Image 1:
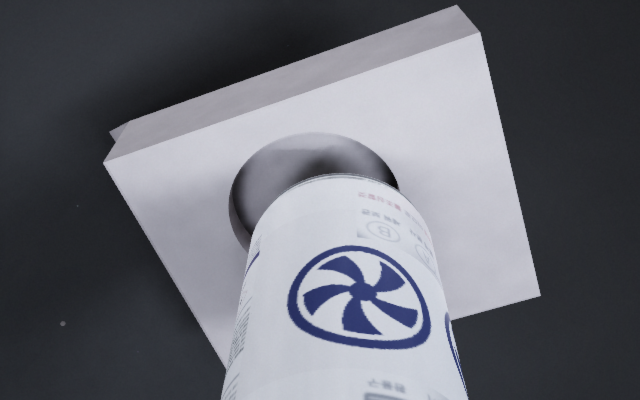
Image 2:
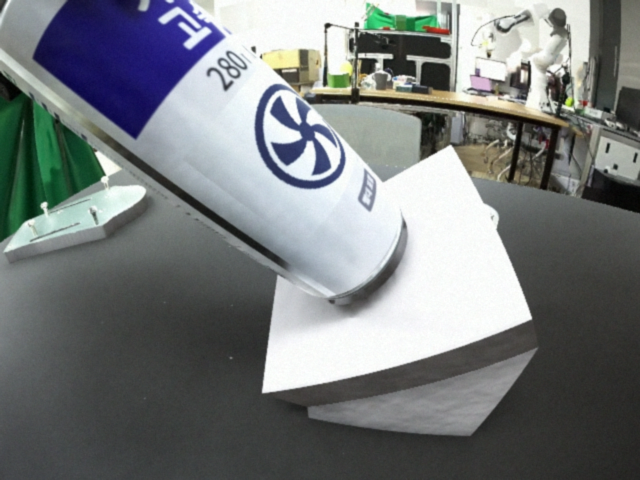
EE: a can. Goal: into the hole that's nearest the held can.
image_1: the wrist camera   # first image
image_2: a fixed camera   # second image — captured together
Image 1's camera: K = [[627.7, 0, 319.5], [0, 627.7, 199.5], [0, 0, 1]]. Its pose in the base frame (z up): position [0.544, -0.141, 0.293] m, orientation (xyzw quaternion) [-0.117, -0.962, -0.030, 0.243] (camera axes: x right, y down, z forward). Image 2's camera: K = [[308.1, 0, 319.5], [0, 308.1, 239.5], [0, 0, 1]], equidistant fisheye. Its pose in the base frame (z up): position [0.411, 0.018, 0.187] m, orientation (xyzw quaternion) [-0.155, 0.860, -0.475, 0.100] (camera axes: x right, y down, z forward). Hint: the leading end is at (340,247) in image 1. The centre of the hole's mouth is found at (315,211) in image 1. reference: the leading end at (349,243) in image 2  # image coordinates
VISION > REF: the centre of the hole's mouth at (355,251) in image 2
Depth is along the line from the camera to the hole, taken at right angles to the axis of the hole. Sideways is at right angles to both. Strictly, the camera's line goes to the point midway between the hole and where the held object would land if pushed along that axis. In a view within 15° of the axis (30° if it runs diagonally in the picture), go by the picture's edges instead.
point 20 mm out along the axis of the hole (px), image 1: (315,243)
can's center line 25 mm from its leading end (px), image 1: (341,295)
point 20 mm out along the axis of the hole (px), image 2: (332,229)
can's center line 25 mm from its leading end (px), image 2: (314,212)
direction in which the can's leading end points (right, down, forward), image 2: [0.66, 0.52, 0.54]
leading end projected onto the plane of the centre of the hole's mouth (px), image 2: (366,258)
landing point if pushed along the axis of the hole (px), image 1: (339,224)
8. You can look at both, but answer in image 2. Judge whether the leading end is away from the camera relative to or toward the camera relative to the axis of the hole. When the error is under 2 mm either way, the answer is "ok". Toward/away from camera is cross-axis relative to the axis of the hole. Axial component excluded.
toward
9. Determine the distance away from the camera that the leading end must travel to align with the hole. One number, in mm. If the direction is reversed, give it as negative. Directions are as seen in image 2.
10.2
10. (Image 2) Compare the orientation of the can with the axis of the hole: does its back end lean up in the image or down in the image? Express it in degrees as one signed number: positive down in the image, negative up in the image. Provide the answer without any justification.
2.2
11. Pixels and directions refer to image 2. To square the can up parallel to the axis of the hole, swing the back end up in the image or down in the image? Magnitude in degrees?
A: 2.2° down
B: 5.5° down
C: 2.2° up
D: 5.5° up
C
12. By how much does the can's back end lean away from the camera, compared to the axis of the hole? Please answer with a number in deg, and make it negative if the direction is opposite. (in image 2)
0.4
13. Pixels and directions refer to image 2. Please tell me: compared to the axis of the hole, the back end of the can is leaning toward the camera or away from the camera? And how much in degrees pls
0.4° away
